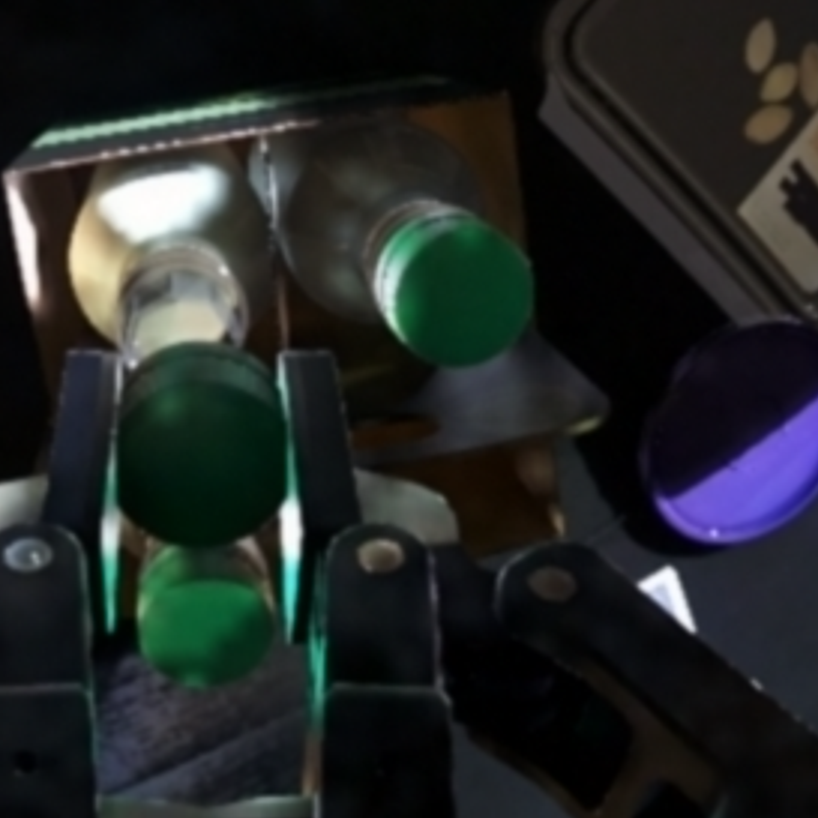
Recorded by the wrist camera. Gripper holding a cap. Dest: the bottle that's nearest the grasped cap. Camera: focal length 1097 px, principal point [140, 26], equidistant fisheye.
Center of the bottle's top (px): [182, 348]
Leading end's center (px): [199, 418]
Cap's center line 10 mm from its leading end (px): [200, 448]
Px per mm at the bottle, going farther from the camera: 5.5
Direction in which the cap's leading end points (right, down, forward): [0.04, -0.06, 1.00]
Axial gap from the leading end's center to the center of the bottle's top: 29 mm
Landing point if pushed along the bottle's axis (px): [192, 357]
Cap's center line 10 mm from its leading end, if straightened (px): [202, 445]
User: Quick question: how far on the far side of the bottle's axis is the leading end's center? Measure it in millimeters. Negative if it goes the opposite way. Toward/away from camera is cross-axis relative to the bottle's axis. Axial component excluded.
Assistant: 2
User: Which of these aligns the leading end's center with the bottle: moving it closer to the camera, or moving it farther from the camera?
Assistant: Closer
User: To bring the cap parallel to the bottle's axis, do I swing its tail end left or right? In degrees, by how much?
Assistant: 2° right
